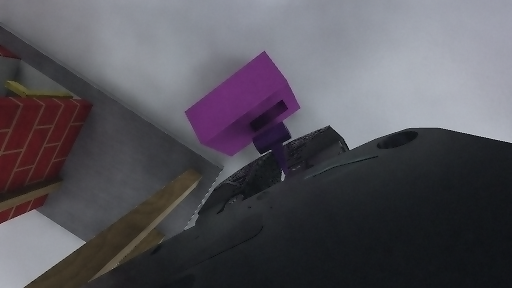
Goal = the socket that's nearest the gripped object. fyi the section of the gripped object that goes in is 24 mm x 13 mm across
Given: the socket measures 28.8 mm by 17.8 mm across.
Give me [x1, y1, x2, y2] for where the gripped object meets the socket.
[230, 90, 330, 190]
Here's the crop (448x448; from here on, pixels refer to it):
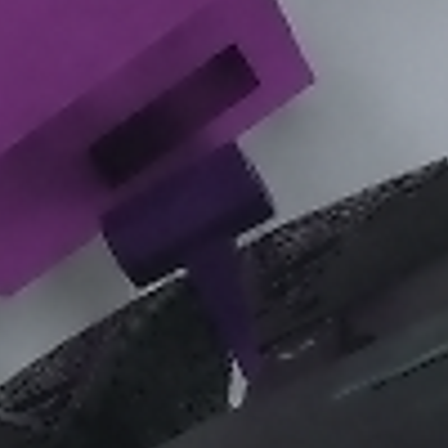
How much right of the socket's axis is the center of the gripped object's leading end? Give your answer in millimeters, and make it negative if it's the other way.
-4.8
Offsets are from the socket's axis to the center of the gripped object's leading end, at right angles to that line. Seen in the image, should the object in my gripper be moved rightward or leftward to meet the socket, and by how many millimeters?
Rightward, 4.8 mm
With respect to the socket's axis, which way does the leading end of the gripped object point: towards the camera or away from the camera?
Towards
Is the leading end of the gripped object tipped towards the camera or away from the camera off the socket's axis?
Towards
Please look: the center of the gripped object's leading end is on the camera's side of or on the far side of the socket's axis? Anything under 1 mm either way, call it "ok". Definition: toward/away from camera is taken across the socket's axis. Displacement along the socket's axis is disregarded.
Far side
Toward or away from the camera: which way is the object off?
Away from the camera
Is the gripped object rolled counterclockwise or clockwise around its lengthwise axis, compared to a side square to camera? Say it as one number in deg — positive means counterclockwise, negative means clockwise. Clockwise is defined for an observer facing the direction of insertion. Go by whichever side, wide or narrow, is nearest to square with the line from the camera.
8
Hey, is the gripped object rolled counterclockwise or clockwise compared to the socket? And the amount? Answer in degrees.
Counterclockwise, 2 deg
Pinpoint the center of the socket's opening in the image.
[169, 121]
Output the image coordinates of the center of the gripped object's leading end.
[168, 178]
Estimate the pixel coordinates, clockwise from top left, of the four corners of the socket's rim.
[69, 160], [234, 41], [261, 85], [111, 192]
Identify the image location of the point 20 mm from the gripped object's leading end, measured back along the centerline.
[231, 292]
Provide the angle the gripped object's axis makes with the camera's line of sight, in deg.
85 deg
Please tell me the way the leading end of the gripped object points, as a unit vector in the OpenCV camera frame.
[-0.48, -0.87, 0.06]
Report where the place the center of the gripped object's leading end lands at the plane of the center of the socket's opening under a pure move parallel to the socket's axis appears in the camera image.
[152, 153]
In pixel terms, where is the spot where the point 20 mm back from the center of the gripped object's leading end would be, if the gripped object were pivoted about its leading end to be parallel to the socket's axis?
[236, 283]
